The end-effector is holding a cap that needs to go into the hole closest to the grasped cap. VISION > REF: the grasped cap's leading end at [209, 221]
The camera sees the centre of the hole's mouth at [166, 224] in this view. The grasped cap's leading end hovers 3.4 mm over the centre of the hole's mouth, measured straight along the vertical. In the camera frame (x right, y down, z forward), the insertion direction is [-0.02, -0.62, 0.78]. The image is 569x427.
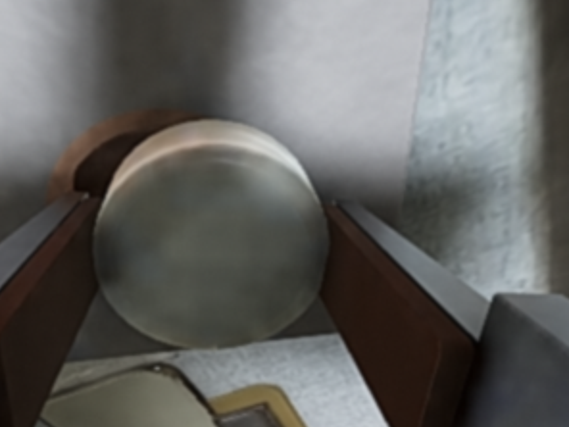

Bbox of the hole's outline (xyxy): [63, 127, 268, 297]
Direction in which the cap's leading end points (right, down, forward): [-0.02, -0.55, 0.83]
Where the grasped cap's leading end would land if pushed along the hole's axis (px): [209, 212]
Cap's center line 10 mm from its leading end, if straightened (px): [210, 251]
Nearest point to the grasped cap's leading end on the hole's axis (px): [166, 233]
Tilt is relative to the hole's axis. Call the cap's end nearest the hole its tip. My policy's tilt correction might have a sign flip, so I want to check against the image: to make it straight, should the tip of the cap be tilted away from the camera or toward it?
The tip should be tilted toward the camera.
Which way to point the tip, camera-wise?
Toward the camera.
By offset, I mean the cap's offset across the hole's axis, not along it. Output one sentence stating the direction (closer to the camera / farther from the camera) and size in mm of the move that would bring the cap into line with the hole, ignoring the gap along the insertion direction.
Move it 3.5 mm farther from the camera.
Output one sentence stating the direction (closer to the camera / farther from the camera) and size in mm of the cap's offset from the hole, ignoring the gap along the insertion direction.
The cap is 3.5 mm closer to the camera.
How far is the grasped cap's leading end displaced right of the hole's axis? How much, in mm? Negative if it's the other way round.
8.9
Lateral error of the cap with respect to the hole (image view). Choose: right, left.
Right
